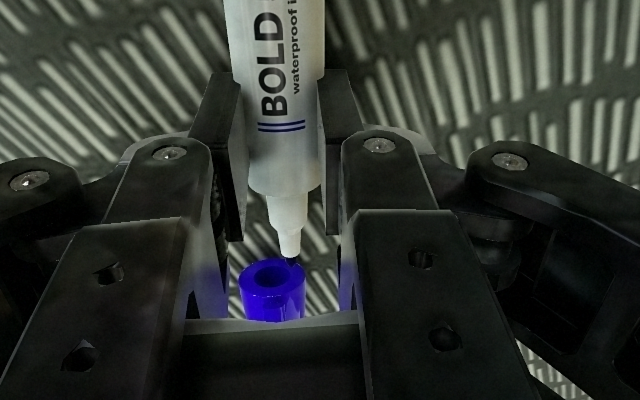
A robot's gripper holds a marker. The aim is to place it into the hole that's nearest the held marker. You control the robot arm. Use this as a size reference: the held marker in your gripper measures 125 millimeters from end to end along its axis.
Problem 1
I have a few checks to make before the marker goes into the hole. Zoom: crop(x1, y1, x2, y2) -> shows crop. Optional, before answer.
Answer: crop(230, 200, 360, 330)
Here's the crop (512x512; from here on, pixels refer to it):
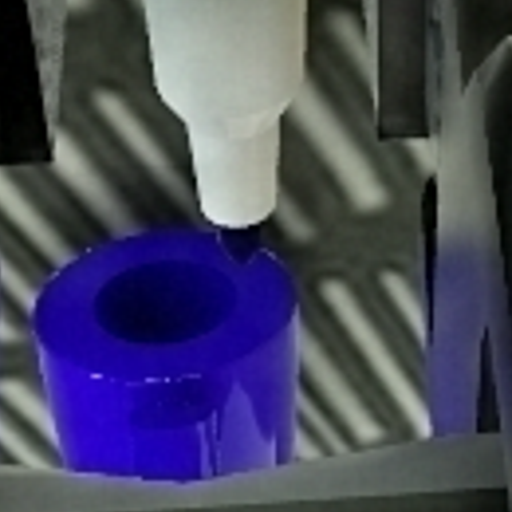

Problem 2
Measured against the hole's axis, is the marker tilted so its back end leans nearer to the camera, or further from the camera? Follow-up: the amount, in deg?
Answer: 0°

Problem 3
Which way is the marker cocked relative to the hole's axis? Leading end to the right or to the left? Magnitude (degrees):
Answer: 0°

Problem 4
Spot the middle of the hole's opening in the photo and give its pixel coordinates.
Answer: [164, 303]

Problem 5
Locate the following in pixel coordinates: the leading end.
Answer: [242, 264]

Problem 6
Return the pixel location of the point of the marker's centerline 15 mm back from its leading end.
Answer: [234, 144]

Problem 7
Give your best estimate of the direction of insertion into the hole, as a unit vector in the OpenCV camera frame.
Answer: [-0.01, 0.73, 0.68]

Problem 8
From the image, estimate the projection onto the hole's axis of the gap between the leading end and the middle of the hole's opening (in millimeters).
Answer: 5.0

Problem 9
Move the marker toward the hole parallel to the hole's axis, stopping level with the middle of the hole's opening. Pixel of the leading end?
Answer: [244, 300]

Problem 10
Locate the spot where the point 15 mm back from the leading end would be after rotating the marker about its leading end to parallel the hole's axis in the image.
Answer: [235, 143]

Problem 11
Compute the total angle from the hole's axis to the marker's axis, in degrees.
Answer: 0
